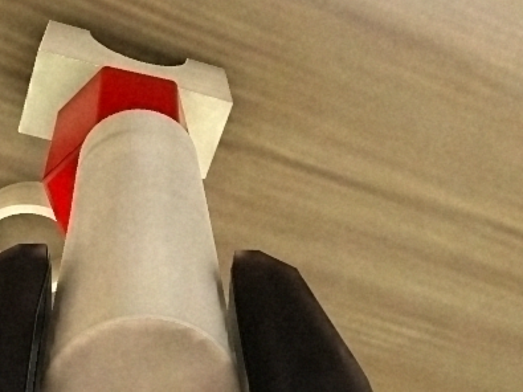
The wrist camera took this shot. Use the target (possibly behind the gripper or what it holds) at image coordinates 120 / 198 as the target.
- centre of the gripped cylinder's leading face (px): (138, 162)
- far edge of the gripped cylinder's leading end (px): (137, 216)
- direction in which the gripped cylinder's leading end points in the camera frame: [-0.07, -0.28, 0.96]
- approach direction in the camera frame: [-0.07, -0.42, 0.90]
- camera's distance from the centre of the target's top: 20.9 cm
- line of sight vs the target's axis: 34°
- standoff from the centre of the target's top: 4.8 mm
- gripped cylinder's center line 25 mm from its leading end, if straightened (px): (138, 222)
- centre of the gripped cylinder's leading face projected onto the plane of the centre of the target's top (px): (138, 153)
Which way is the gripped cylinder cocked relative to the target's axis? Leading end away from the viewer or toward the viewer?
away
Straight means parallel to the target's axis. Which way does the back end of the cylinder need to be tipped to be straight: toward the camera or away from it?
The back end needs to be tipped away from the camera.
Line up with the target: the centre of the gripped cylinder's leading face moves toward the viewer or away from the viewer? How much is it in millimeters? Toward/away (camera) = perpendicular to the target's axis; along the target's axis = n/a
away, 13.9 mm
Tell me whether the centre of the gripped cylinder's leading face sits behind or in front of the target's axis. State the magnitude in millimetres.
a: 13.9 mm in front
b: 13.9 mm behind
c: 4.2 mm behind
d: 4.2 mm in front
a
